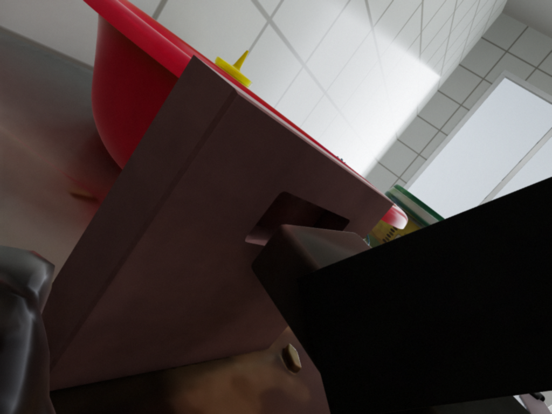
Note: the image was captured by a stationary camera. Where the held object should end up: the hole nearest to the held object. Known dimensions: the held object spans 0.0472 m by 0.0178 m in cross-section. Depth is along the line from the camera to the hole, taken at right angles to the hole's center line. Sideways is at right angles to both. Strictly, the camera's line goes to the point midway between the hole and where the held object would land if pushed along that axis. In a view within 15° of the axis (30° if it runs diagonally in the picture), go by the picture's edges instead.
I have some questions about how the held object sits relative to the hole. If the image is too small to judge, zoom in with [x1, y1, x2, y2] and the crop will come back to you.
[160, 100, 380, 320]
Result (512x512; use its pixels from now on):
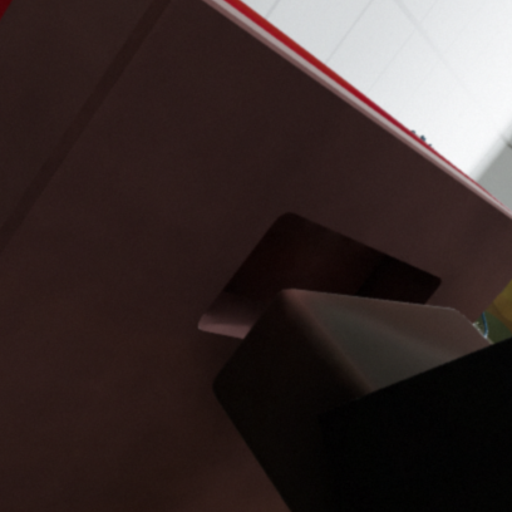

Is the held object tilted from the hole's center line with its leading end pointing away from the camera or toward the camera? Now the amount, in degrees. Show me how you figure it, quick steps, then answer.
Leading end at (344, 338)
10 mm back along its center line: (385, 388)
If it were straight, that would be at (388, 386)
The difference has a component of 0.2 px away from the camera
At about 2.75 px/mm, that's 0.2 / 2.75 = 0.1 mm
Its rear end leans asin(0.1 / 10) = 1° that way, so its leading end points toward the camera
=> Toward, 1°

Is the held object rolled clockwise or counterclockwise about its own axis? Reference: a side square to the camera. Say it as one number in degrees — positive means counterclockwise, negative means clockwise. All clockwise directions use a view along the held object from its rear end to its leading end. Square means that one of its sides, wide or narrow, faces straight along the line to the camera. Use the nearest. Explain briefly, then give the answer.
Across its leading end, its midline runs from (310, 380) to (380, 294)
Square to the camera, that would run from (298, 376) to (390, 300)
So it's rolled about 25° counterclockwise
=> 25

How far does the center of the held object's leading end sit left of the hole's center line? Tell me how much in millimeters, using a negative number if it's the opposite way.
3.0

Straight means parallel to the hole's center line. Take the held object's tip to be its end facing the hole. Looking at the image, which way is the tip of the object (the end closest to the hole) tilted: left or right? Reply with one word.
right

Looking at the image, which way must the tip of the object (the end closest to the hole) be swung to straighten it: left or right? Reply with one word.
left

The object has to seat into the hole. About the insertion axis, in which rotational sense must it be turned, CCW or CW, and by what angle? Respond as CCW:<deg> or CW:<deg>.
CW:7

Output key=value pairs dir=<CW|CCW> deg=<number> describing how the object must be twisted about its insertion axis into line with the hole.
dir=CW deg=7

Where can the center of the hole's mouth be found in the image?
(337, 301)

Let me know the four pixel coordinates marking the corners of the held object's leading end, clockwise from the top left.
(276, 278), (457, 305), (392, 380), (201, 380)

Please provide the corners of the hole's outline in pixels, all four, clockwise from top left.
(284, 208), (445, 280), (373, 365), (192, 328)

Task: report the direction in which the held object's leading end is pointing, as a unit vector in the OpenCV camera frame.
[-0.53, -0.64, 0.56]

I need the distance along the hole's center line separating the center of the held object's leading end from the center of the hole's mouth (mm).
4.9 mm

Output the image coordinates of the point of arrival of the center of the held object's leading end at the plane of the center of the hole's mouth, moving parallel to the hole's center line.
(324, 316)
